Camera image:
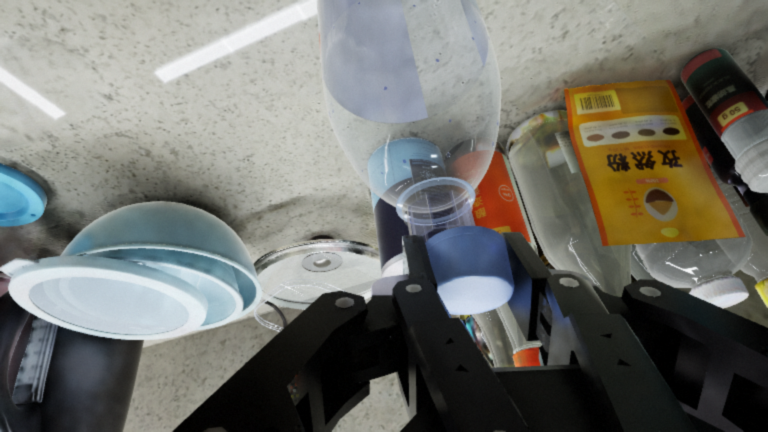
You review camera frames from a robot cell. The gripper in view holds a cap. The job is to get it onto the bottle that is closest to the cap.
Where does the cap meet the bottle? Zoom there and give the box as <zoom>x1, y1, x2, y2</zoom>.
<zoom>390, 160, 580, 350</zoom>
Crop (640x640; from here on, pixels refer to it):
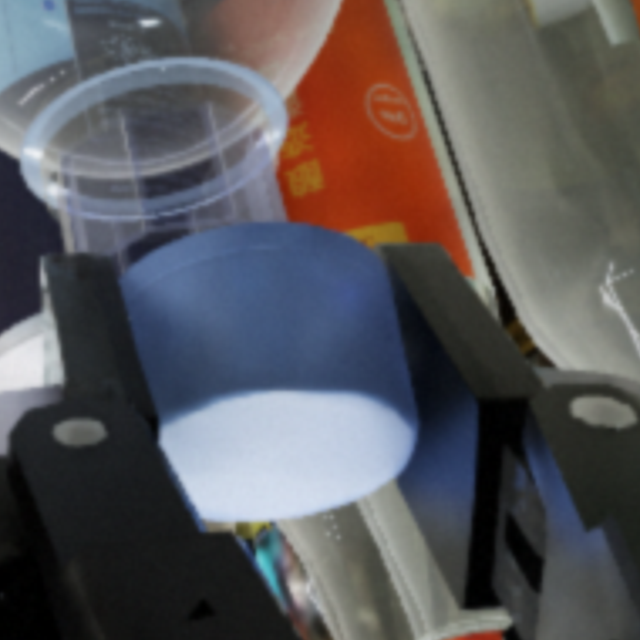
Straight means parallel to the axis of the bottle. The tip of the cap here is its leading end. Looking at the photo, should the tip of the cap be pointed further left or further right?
It should be pointed further left.
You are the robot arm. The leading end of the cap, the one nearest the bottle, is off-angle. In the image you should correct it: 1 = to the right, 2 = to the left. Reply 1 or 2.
2
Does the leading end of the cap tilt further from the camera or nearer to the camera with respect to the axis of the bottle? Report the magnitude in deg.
5° further
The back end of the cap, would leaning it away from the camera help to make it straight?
Yes
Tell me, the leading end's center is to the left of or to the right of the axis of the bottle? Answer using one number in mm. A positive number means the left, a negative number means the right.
-5.9
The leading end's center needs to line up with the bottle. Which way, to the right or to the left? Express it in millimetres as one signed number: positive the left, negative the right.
5.9
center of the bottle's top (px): (182, 276)
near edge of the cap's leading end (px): (230, 223)
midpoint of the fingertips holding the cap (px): (236, 330)
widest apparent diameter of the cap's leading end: 287 px
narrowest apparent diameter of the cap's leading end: 152 px
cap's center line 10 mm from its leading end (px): (259, 385)
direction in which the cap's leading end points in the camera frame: [-0.03, -0.79, 0.61]
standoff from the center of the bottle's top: 4.7 mm
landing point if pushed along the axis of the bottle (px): (236, 265)
